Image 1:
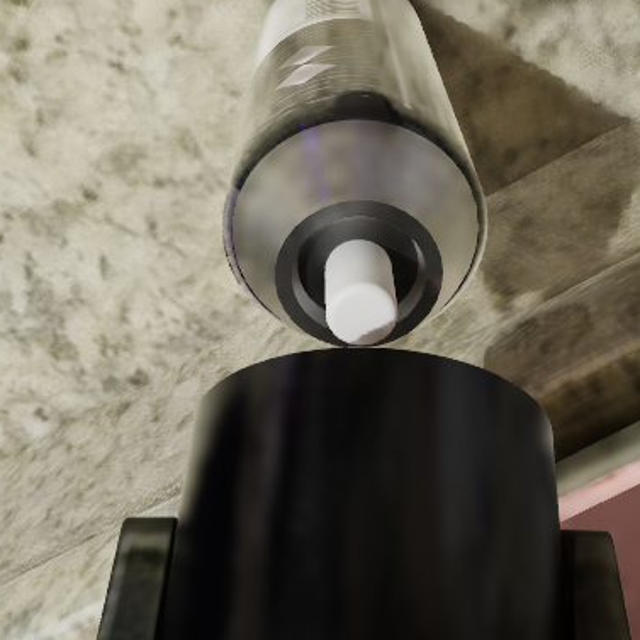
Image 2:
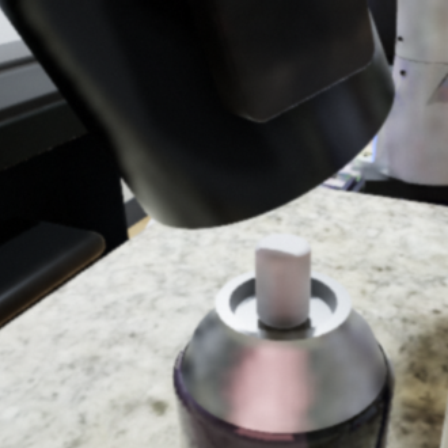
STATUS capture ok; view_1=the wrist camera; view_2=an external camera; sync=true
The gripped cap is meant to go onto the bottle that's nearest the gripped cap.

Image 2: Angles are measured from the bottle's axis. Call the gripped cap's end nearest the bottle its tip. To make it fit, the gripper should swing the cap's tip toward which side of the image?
Left
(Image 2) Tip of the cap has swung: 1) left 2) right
2
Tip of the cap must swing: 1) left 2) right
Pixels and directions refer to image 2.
1
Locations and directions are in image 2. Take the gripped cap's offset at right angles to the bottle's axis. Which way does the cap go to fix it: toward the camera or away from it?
Away from the camera, 3 mm.
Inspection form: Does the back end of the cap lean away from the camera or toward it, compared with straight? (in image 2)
The back end leans 12° toward the camera.
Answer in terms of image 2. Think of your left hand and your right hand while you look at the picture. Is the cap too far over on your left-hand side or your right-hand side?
It's too far over on the left-hand side.
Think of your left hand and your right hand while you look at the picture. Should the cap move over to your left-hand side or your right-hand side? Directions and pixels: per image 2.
It should move over to the right-hand side.
